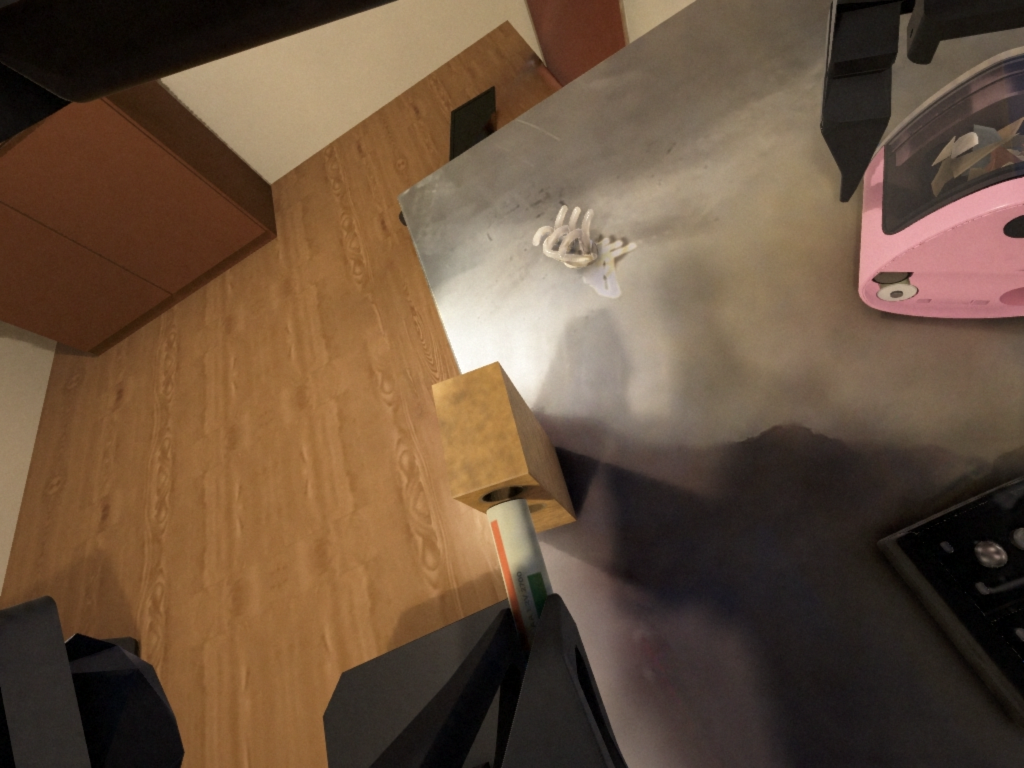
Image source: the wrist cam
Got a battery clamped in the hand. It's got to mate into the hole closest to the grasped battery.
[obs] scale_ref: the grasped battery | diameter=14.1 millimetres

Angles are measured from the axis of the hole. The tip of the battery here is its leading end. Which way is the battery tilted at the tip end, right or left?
Left

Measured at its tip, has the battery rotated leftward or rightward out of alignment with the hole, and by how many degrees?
Leftward, 2°

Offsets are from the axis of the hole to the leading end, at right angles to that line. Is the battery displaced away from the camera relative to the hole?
No

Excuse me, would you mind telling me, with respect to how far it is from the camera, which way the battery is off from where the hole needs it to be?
Too near the camera

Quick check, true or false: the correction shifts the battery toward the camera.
False

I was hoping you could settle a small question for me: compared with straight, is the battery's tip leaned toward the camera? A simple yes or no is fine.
Yes
